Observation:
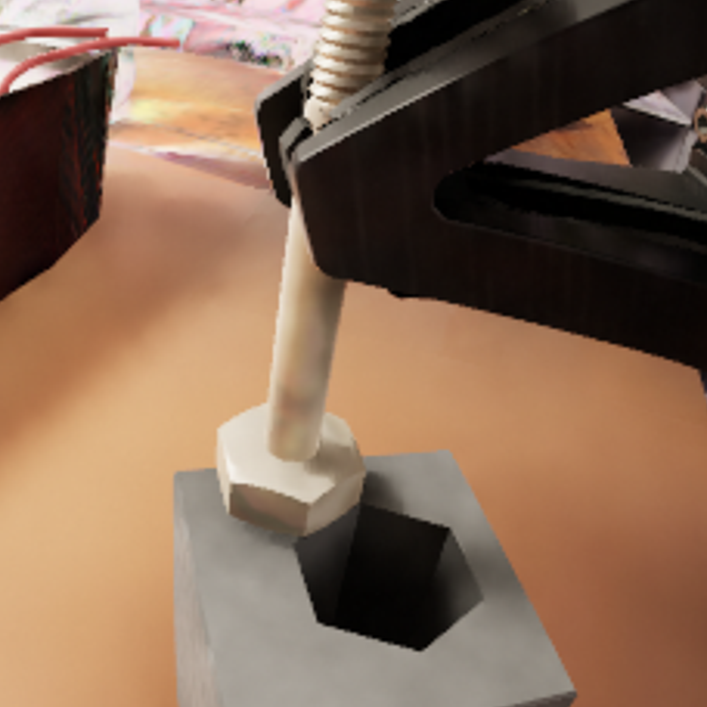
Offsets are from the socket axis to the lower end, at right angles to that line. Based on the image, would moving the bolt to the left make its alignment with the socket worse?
Yes
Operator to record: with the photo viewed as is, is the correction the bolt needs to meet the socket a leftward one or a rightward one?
Rightward
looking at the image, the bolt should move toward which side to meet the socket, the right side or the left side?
the right side
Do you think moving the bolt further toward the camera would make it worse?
No
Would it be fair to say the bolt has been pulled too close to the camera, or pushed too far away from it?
pushed
